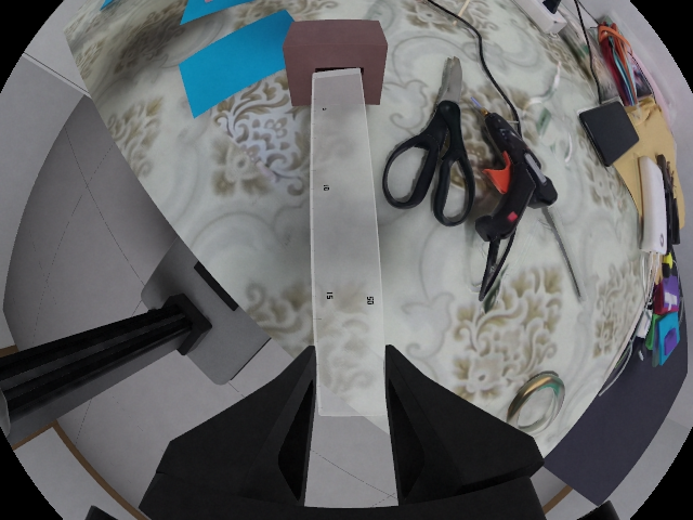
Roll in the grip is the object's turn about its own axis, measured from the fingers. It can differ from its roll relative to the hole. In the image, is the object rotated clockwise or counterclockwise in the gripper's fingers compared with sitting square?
counterclockwise
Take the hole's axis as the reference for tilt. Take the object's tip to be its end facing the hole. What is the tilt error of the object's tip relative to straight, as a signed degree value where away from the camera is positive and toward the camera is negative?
-8°
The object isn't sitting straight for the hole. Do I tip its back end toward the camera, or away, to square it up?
Toward
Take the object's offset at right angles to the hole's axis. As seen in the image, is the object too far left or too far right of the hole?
Too far left
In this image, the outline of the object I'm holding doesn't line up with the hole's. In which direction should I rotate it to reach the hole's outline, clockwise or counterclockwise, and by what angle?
Clockwise, 7°.
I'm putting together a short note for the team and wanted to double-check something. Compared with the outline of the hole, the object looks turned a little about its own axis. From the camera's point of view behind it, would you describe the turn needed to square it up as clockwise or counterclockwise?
Clockwise
